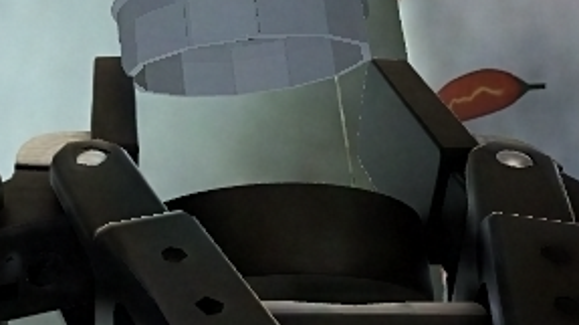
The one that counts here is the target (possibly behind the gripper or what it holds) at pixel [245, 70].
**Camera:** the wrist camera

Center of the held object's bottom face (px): [267, 236]
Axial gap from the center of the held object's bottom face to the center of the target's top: 30 mm
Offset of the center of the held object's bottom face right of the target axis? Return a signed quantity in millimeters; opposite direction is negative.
0
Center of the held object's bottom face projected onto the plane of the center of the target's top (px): [247, 69]
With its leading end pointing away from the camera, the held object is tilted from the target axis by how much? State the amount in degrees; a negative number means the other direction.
15
